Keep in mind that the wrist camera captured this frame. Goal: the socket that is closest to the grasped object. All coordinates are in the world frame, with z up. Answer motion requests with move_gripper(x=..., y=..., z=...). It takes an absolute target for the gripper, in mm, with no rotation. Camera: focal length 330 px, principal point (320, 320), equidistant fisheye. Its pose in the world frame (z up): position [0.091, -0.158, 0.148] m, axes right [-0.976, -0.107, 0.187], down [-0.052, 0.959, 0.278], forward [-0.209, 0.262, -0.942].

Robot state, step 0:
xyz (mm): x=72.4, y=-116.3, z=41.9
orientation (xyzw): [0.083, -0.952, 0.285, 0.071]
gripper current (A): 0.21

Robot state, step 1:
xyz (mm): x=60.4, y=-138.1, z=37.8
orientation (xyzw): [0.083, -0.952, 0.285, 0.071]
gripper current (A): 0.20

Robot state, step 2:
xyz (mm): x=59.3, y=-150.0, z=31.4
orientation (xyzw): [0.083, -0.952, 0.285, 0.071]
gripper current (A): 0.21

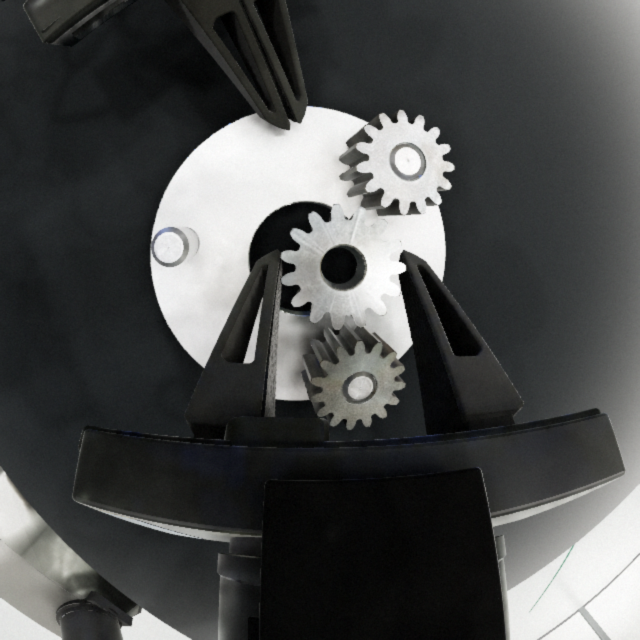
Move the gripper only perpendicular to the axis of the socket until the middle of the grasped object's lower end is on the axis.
move_gripper(x=70.7, y=-150.3, z=31.4)
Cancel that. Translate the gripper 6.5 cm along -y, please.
move_gripper(x=59.3, y=-215.0, z=31.4)
